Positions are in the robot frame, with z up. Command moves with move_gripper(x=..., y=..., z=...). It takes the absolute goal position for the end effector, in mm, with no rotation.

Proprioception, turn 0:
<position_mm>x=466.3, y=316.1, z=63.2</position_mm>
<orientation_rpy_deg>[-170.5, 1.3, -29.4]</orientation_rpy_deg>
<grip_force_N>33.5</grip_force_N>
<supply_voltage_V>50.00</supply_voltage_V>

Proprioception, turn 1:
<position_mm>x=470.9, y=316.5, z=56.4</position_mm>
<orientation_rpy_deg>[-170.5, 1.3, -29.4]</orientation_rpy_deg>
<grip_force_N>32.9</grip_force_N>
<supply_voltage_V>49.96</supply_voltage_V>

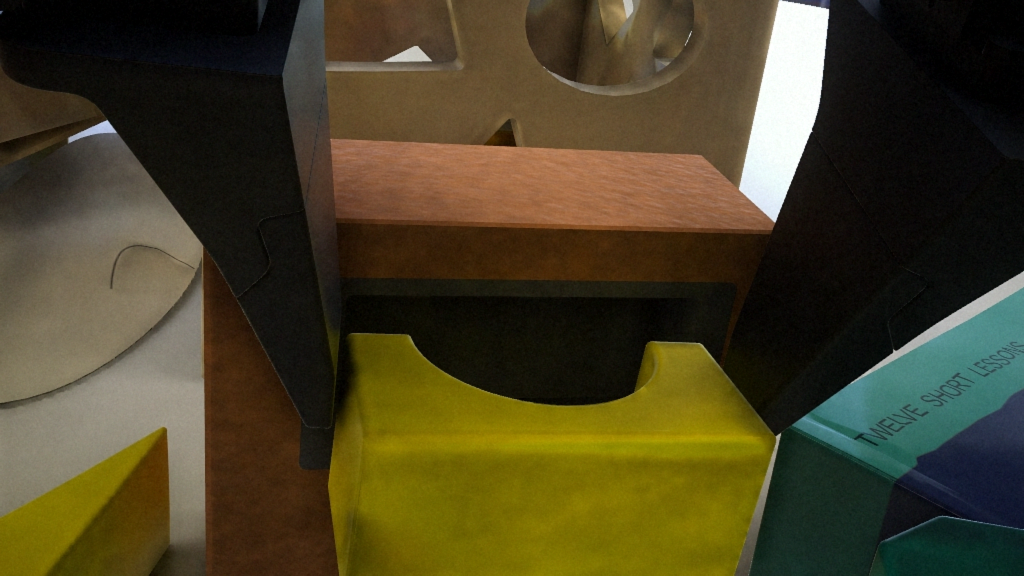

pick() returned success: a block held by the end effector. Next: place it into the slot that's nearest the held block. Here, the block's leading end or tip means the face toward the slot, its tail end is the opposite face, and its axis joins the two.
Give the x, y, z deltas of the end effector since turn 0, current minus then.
x=4.6, y=0.4, z=-6.8
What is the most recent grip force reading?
32.9 N
